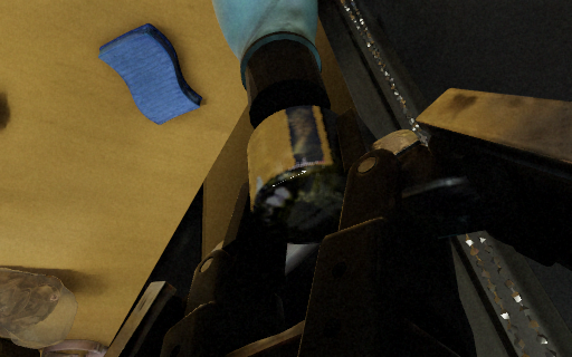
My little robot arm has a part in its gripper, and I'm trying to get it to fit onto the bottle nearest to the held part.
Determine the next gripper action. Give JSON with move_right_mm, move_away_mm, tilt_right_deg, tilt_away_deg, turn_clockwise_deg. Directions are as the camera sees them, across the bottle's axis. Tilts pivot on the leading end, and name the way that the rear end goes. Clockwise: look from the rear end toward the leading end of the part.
{"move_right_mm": -0.7, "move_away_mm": 0.7, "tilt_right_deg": 1, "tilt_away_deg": 4, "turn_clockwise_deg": 0}
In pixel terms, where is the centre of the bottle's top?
(290, 113)
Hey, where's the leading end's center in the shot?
(300, 148)
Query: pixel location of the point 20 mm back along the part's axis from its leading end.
(308, 189)
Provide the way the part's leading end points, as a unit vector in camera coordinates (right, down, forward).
[-0.12, -0.73, 0.67]
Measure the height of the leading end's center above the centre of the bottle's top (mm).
20.9 mm
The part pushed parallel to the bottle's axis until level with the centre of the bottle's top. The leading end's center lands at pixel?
(291, 112)
